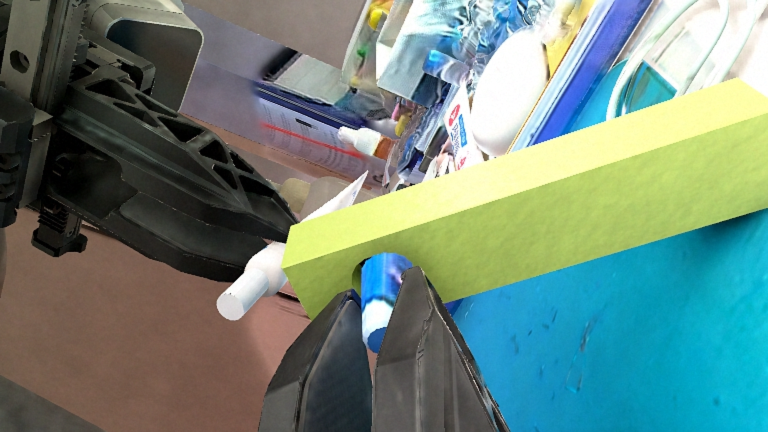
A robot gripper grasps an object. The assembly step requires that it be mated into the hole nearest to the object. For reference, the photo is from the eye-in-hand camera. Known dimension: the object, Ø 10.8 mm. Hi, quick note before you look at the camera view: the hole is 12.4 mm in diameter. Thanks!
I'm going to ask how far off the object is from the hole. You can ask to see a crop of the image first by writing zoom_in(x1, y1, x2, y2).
zoom_in(300, 130, 510, 340)
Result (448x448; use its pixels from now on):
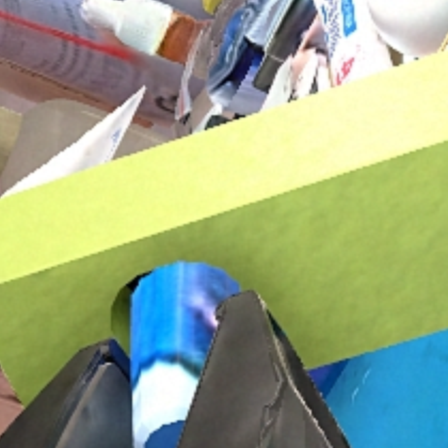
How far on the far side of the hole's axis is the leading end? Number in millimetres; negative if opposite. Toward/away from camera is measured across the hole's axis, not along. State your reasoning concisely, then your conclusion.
Leading end at [188, 303], hole at [172, 319]
Gap along the axis ≈ 5.4 mm
Pushed straight in, it lands at [188, 271]
Its miss has a component of 48.0 px to the near side
Scale that way ≈ 8.33 px/mm
Offset = 48.0 / 8.33 = 5.8 mm
Answer: -5.8
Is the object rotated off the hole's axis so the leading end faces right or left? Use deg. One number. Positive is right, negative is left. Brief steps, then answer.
Leading end at [188, 303]
10 mm back along its center line: [187, 376]
If it were straight, that would be at [188, 368]
The difference has a component of 1.3 px left
At about 11.28 px/mm, that's 1.3 / 11.28 = 0.1 mm
Its rear end leans asin(0.1 / 10) = 1° that way, so its leading end points right
Answer: 1
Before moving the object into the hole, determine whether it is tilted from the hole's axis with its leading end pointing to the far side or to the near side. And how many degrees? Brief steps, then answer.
If it were straight, the object would be seen about 35° from end-on
It's seen about 40° from end-on
Its rear end leans 40 - 35 = 5° to the far side, so its leading end points to the near side
Answer: Near side, 5 deg
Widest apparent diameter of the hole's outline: 125 px
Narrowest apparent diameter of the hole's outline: 101 px
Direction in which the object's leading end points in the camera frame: [0.01, -0.58, 0.82]
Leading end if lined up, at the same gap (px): [171, 352]
